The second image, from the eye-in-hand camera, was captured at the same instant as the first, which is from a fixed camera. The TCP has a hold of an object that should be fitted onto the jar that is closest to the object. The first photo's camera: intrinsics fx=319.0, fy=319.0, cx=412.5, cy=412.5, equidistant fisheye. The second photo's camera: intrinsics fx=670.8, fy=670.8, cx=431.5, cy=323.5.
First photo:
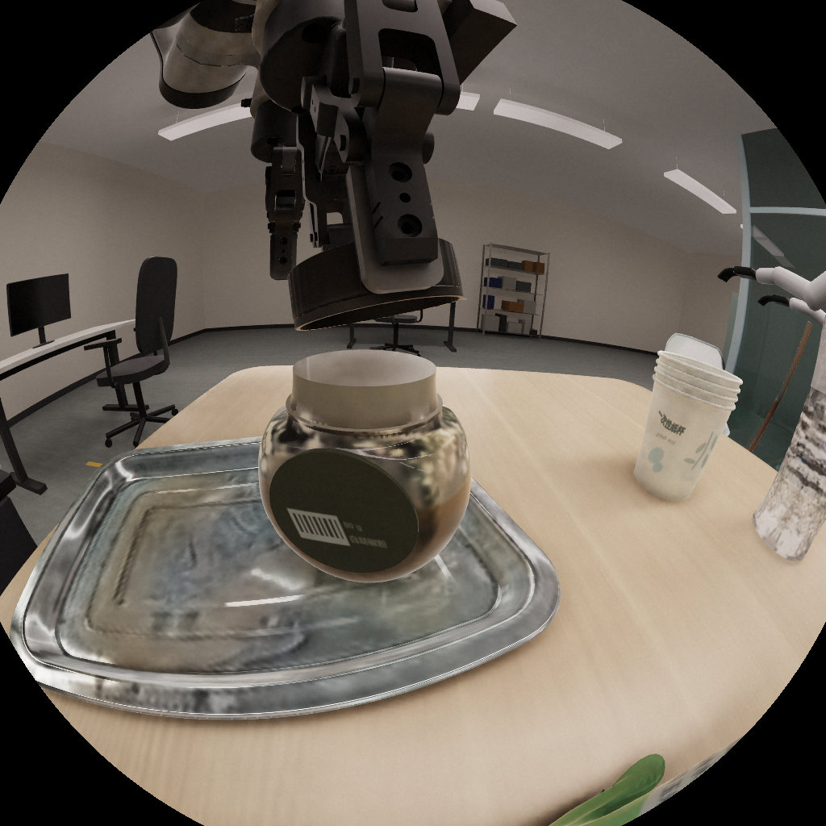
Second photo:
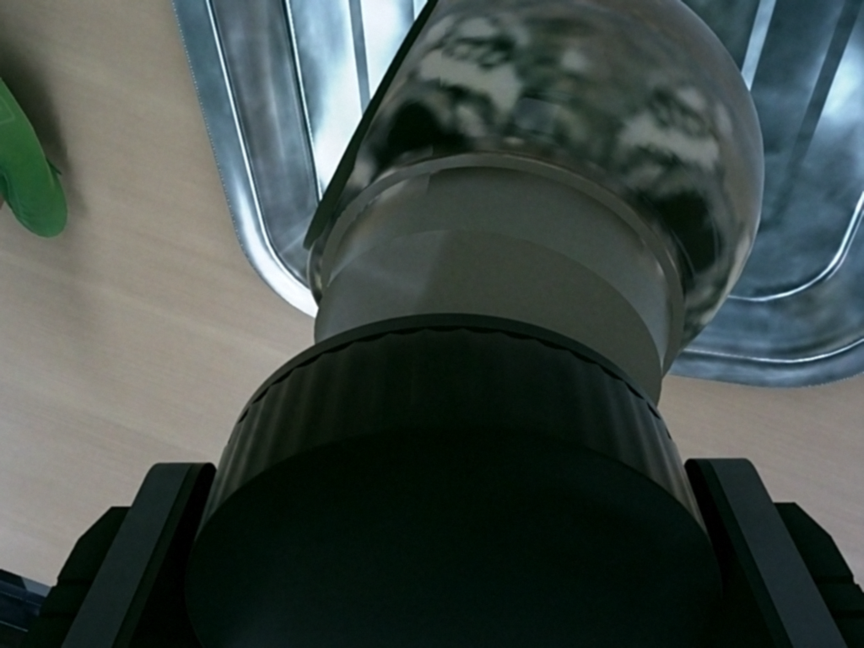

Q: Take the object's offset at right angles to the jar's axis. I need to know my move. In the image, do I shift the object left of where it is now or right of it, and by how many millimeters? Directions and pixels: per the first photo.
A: Left of it, 5.3 mm

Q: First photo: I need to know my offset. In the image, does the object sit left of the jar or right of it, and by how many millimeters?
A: Right of it, 5.3 mm

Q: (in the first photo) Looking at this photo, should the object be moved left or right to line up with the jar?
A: It should be moved left.

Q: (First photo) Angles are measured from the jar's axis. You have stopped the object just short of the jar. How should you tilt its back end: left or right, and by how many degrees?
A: Right, 12.1°

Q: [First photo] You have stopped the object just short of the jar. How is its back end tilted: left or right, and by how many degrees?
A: Left, 12.1°

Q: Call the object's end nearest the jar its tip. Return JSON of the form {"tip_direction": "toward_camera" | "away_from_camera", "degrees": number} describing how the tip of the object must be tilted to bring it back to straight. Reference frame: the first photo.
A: {"tip_direction": "away_from_camera", "degrees": 10.1}

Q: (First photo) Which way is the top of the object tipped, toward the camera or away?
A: away

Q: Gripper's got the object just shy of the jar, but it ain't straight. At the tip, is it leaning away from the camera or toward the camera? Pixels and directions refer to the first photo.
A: Toward

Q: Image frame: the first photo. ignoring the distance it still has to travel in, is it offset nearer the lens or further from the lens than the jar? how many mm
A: further from the lens, 0.9 mm

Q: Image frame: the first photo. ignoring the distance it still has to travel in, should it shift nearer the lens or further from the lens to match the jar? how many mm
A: nearer the lens, 0.9 mm
